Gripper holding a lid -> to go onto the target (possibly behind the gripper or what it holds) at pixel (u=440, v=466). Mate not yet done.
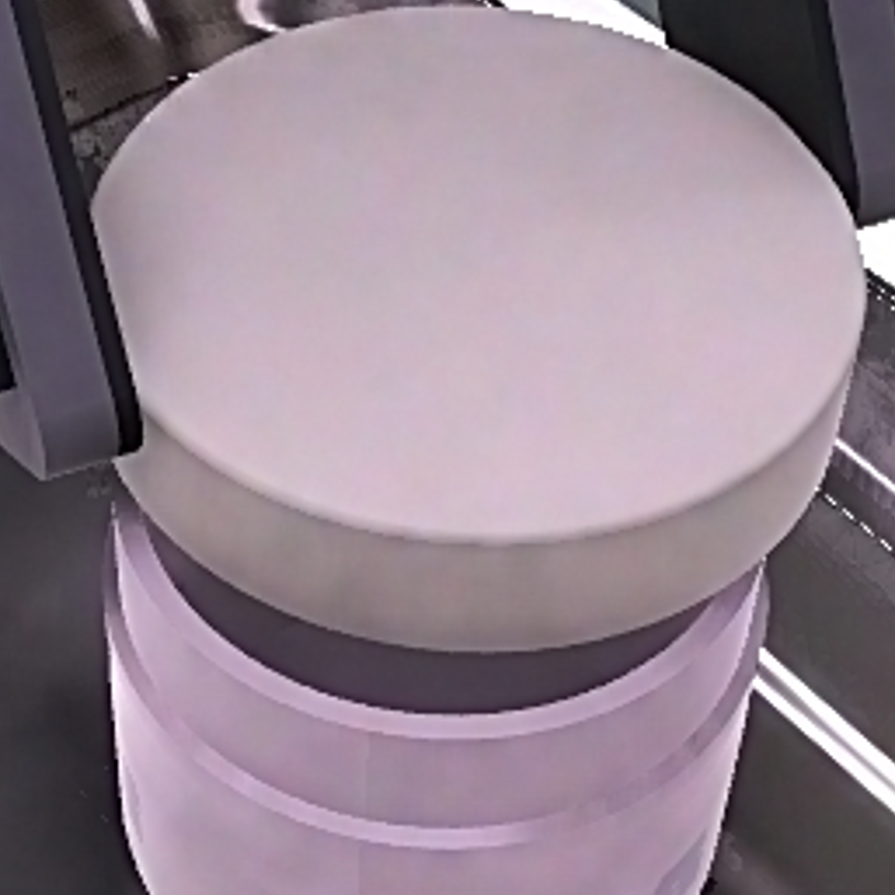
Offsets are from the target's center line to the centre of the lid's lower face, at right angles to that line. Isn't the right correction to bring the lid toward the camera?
Yes

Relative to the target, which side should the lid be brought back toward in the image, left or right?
Left
